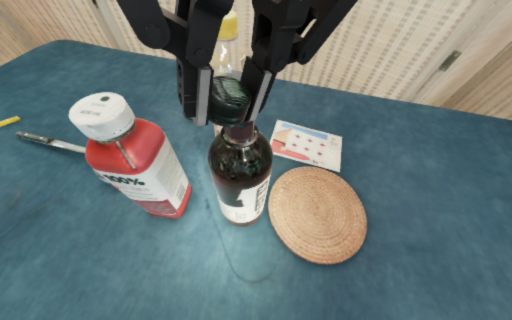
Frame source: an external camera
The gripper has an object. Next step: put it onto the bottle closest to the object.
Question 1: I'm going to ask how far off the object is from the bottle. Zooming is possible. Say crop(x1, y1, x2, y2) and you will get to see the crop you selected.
crop(180, 60, 290, 170)
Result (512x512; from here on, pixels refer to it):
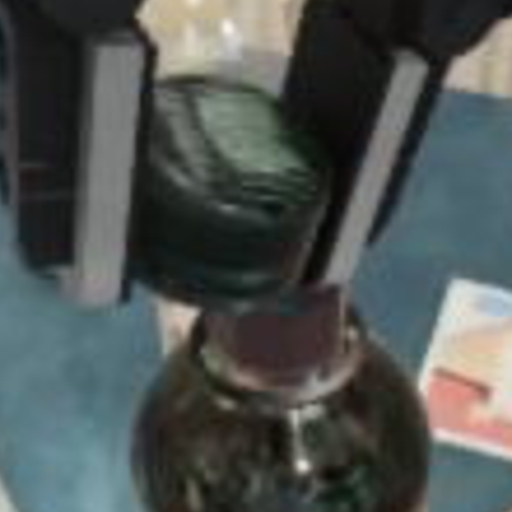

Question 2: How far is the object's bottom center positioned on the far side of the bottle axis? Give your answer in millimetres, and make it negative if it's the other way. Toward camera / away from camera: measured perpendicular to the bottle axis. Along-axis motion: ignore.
-6.0

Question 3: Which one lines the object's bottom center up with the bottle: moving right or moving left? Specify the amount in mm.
10.6 mm right

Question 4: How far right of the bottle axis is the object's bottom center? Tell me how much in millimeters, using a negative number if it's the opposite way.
-10.6

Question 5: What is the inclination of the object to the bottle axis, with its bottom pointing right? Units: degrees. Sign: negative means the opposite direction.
-16

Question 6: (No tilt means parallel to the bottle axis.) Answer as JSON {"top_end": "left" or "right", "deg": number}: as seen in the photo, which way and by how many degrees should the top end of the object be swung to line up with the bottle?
{"top_end": "left", "deg": 16}
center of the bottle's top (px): (276, 266)
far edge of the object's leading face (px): (202, 178)
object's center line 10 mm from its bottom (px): (219, 186)
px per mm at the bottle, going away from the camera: 4.3
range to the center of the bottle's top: 14.5 cm
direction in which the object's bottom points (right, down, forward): [-0.32, 0.56, 0.76]
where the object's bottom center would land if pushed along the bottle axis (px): (212, 296)
